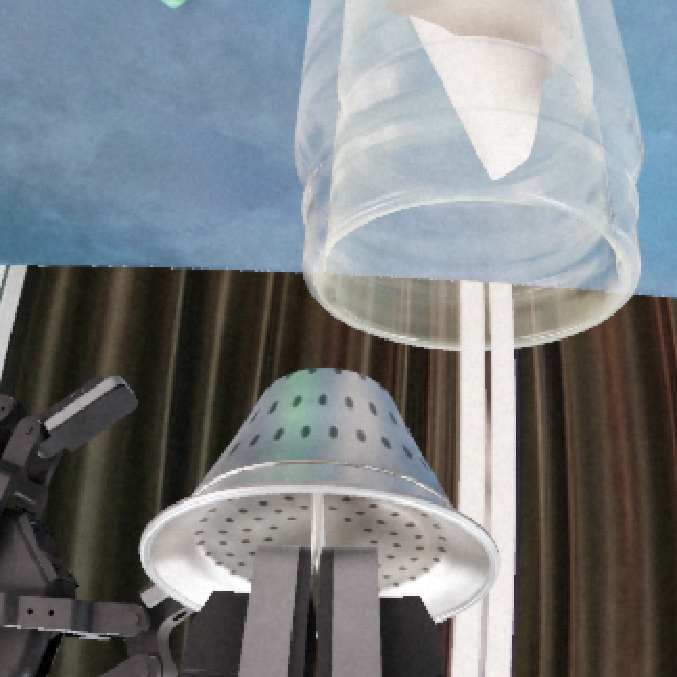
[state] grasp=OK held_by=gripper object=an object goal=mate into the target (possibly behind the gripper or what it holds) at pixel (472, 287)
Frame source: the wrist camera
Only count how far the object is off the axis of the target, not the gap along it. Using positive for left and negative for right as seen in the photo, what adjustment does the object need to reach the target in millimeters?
-21.8 mm
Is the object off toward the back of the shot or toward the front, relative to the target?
Toward the front
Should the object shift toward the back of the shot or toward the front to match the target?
Toward the back
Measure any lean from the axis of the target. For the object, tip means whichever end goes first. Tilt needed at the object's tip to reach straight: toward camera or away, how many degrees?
Toward, 19°
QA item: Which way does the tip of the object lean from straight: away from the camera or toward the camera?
The tip leans 19° away from the camera.
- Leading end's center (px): (327, 411)
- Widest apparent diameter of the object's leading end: 141 px
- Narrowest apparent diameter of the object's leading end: 85 px
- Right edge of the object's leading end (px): (398, 410)
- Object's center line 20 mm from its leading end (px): (321, 530)
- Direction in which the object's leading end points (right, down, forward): [0.05, -0.77, 0.64]
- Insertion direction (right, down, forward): [0.08, -0.94, 0.34]
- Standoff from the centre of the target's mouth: 22.7 mm
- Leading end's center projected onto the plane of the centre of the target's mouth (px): (337, 275)
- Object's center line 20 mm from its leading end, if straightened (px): (316, 544)
